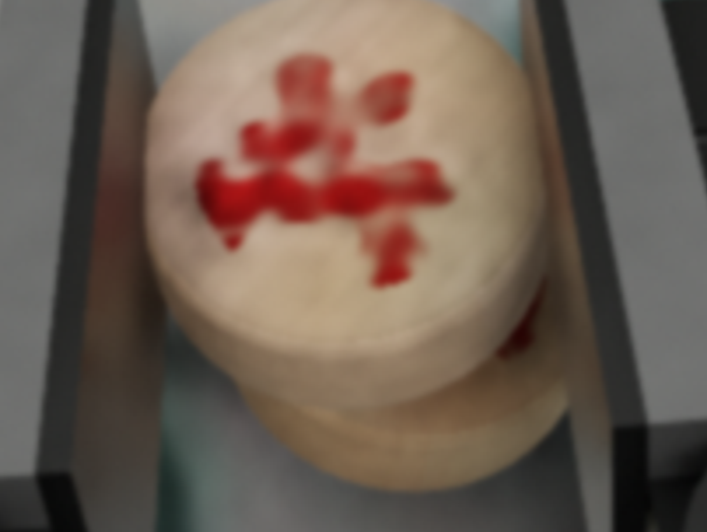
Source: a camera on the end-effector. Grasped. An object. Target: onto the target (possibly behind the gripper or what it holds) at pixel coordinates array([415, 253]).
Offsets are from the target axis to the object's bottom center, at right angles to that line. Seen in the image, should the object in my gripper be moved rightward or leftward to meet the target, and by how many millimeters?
Rightward, 4.1 mm
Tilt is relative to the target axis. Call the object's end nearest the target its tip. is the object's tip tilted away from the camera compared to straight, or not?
yes
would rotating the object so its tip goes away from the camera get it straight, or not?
no
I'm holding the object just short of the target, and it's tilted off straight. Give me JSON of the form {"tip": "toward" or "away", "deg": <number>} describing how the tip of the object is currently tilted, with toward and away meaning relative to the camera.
{"tip": "away", "deg": 2}
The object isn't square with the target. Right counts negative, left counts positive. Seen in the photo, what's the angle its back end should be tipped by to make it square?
-8°
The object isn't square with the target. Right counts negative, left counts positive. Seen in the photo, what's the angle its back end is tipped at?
8°
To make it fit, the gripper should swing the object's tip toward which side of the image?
Left
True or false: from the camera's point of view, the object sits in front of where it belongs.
True
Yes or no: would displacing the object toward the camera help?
No
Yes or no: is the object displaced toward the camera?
Yes
